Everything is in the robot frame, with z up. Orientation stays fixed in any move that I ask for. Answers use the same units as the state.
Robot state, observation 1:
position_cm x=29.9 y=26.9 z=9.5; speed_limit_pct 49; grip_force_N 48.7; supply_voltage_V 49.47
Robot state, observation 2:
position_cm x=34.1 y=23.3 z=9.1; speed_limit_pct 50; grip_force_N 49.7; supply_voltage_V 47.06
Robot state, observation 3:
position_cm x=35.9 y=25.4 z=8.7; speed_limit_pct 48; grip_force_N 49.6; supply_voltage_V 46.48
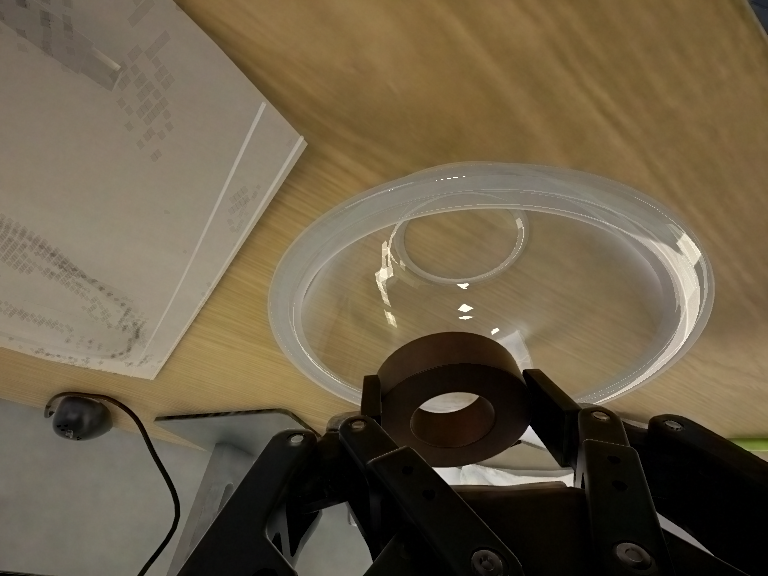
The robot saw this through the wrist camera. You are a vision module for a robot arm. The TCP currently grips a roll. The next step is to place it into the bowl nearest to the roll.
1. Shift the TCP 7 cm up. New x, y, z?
x=35.9 y=25.4 z=15.7

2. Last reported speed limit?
48%

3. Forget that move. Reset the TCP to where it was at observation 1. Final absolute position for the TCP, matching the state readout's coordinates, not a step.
x=29.9 y=26.9 z=9.5
